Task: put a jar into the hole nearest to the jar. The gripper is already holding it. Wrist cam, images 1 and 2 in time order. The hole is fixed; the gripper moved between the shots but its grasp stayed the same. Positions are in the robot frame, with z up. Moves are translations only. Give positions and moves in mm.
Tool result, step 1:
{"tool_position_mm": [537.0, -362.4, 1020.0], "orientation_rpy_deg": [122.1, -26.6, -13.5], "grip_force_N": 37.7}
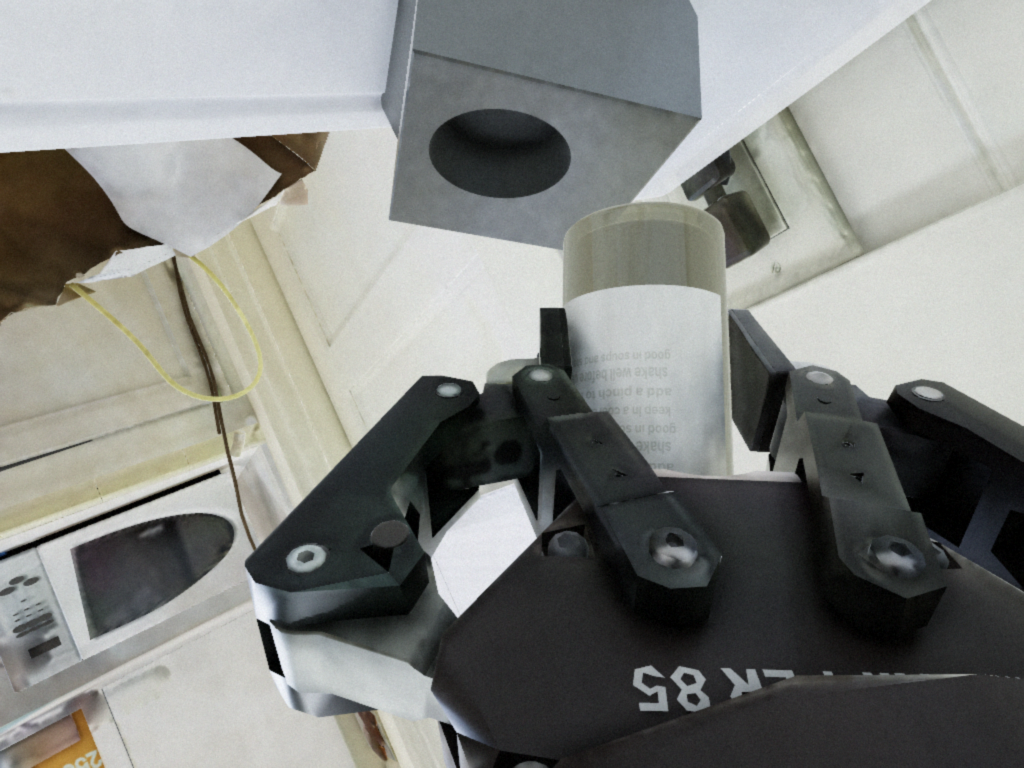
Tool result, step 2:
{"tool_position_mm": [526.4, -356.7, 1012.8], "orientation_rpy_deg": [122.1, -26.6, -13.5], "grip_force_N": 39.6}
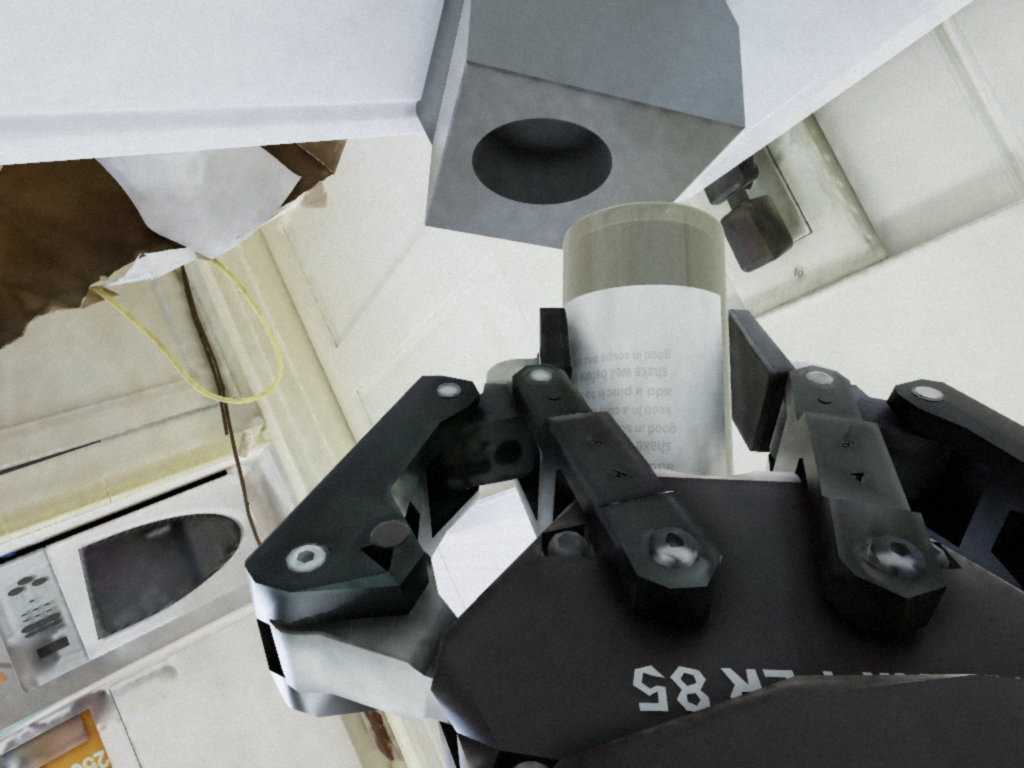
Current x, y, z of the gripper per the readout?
[526.4, -356.7, 1012.8]
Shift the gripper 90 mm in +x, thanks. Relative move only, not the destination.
[90.0, 0.0, 0.0]
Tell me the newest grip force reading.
39.6 N
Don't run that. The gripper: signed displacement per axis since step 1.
[-10.6, 5.7, -7.2]
